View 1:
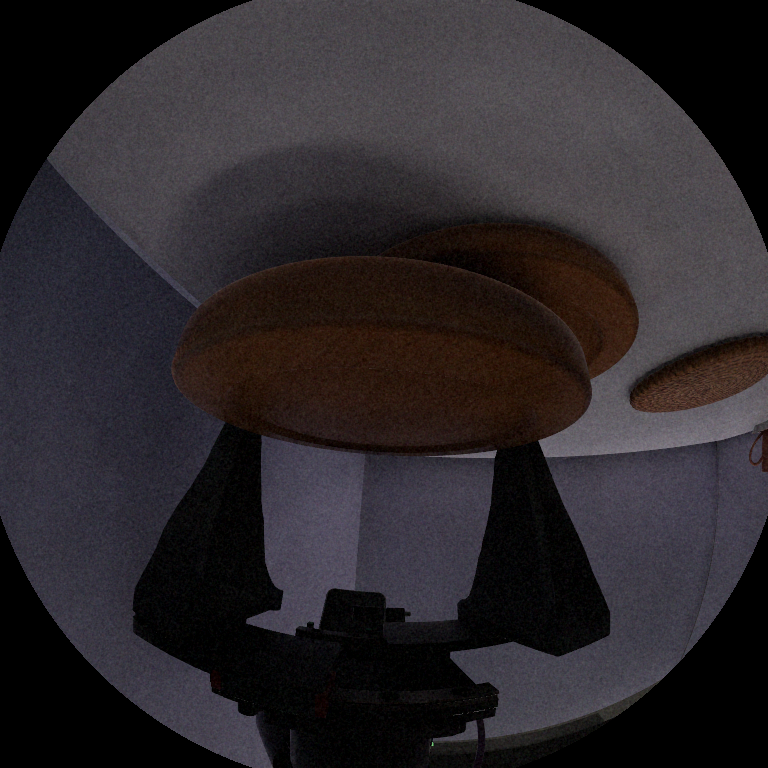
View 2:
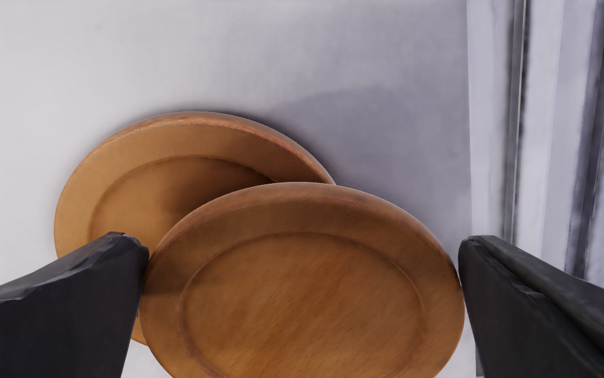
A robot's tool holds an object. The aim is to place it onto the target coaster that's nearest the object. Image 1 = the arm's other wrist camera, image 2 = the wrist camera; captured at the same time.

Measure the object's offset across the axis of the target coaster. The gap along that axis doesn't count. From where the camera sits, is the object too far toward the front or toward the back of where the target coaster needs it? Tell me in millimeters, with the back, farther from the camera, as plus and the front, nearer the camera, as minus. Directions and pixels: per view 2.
+3.5 mm
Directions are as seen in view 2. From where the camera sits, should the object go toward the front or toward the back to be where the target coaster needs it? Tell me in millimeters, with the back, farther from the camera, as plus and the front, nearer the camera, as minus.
-3.5 mm
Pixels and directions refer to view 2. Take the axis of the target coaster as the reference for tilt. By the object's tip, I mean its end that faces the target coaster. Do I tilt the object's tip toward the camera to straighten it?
No.
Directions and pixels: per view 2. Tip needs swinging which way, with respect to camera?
Away from the camera.
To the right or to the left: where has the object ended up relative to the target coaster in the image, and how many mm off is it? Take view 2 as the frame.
To the right, 30.1 mm
